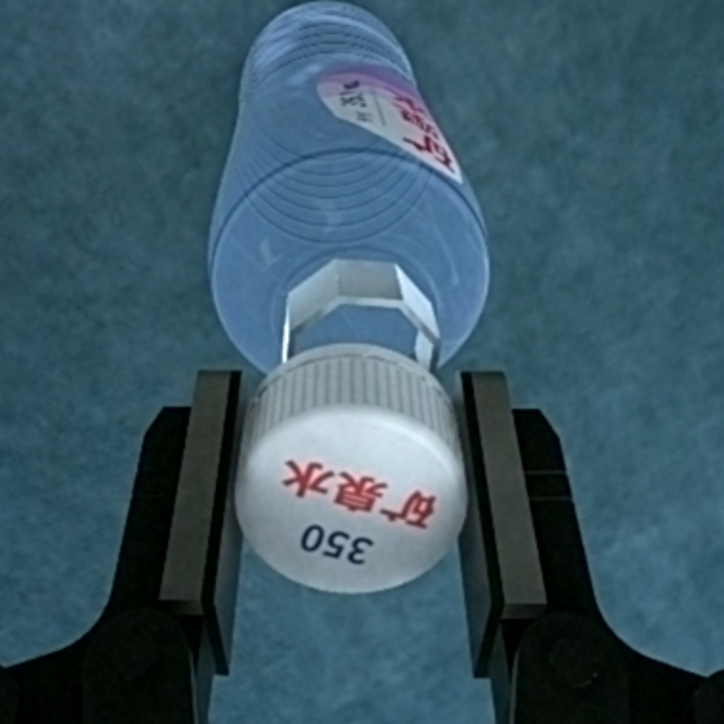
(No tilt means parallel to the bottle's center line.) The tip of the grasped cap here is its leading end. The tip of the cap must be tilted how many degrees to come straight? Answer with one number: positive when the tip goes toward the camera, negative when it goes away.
+2°
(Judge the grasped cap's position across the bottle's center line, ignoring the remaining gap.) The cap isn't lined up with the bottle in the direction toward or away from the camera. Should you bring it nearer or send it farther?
Nearer
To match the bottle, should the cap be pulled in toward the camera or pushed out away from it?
Pulled in
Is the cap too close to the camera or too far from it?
Too far
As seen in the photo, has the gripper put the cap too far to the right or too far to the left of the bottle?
It has put it too far to the left.
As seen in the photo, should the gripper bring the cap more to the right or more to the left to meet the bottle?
It should bring it more to the right.
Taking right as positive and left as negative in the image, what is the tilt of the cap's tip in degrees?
3°
